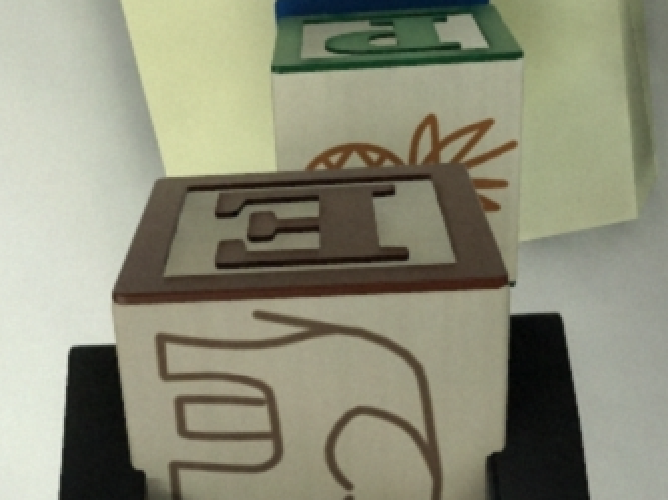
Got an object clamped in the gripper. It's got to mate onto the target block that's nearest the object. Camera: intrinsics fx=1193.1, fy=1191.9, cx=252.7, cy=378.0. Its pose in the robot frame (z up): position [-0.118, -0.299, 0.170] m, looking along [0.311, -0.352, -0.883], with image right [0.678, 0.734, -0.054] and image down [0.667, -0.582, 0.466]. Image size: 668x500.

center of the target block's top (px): (398, 181)
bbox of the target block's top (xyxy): [268, 50, 527, 299]
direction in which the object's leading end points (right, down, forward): [0.04, -0.45, 0.89]
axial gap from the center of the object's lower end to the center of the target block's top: 30.8 mm
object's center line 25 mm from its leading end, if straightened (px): (312, 439)
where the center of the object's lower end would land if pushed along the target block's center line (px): (317, 208)
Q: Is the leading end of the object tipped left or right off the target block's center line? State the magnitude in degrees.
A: left, 1°
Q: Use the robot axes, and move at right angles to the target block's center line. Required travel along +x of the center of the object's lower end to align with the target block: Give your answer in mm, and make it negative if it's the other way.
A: 4.0
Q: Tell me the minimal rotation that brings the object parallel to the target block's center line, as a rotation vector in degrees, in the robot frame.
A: [1, 1, 0]
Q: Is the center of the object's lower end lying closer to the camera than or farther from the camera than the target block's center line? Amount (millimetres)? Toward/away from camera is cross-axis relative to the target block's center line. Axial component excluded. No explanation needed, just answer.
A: farther, 2.5 mm
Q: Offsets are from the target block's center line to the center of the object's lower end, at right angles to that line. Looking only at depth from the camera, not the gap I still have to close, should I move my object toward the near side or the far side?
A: Toward the near side.
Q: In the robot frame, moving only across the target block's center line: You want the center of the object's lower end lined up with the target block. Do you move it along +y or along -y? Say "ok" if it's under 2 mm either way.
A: +y
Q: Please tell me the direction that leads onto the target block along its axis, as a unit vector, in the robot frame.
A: [0.00, 0.00, -1.00]
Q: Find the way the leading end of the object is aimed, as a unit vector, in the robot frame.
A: [0.01, -0.02, -1.00]
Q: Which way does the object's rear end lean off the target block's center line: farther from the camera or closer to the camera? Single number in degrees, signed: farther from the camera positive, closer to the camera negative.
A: -1
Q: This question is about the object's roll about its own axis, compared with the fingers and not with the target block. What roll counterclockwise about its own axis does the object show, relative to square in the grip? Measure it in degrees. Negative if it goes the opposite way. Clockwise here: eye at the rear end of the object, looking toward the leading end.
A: -1
